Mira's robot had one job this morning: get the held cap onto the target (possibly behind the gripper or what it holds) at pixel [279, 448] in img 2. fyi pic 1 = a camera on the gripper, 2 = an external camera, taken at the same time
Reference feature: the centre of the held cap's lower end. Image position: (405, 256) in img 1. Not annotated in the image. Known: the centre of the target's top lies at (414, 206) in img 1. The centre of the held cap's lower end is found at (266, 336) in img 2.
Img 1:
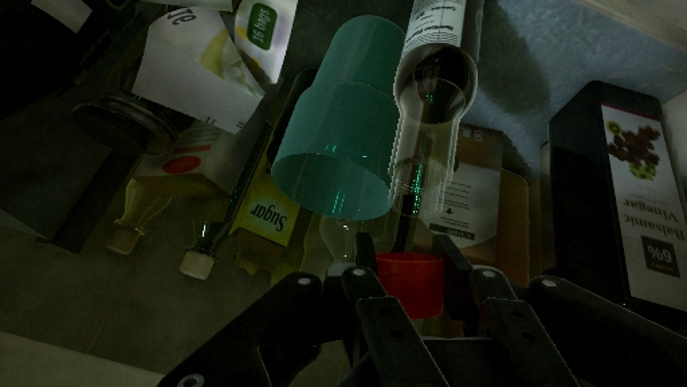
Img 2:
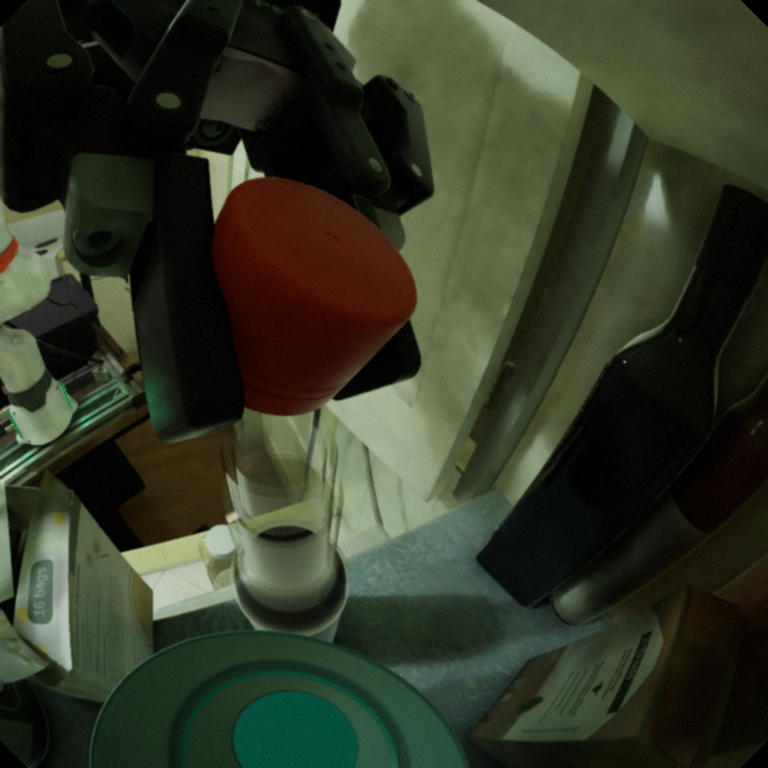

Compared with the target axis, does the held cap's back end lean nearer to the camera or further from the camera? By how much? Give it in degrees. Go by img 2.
Nearer, 17°

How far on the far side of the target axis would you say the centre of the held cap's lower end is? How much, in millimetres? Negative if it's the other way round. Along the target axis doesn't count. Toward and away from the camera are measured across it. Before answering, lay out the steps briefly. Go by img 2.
Img 2: leading end at (266, 336), target at (279, 448)
Img 1: leading end at (405, 256), target at (414, 206)
Let g be the gap along the axis, d the offset away from img 2's camera, and s the offset to the right in img 2
s ≈ -1.8 mm
In img 2 it looks 19.3 mm out along the axis: 0.66 g + 0.75 d + 0.01 s = 19.3
In img 1 it looks 22.2 mm out along the axis: 0.88 g - 0.38 d + 0.28 s = 22.2
Solving: g = 26.8 mm, d = 2.2 mm
So: +2.2

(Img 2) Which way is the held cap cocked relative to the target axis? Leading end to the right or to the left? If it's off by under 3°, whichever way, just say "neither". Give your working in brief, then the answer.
Leading end at (266, 336)
20 mm back along its center line: (323, 250)
If it were straight, that would be at (269, 223)
The difference has a component of 53.9 px to the right
At about 6.83 px/mm, that's 53.9 / 6.83 = 7.9 mm
Its back end leans asin(7.9 / 20) = 23° that way, so its leading end points to the left
So: Left
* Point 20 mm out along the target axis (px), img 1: (407, 244)
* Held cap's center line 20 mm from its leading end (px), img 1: (405, 303)
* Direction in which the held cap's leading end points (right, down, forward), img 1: [0.02, -1.00, 0.05]
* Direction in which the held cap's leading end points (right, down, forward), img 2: [-0.59, 0.53, 0.61]
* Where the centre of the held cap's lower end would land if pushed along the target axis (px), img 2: (270, 440)
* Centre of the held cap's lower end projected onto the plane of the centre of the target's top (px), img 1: (414, 203)

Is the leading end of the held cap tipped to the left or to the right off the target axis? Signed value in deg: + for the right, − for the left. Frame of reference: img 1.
-9

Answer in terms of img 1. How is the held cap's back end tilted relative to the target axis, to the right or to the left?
Right

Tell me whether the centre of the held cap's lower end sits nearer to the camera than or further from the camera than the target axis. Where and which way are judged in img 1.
Nearer

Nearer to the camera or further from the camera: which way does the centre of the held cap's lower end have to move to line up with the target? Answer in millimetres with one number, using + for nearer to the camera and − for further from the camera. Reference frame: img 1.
-2.9
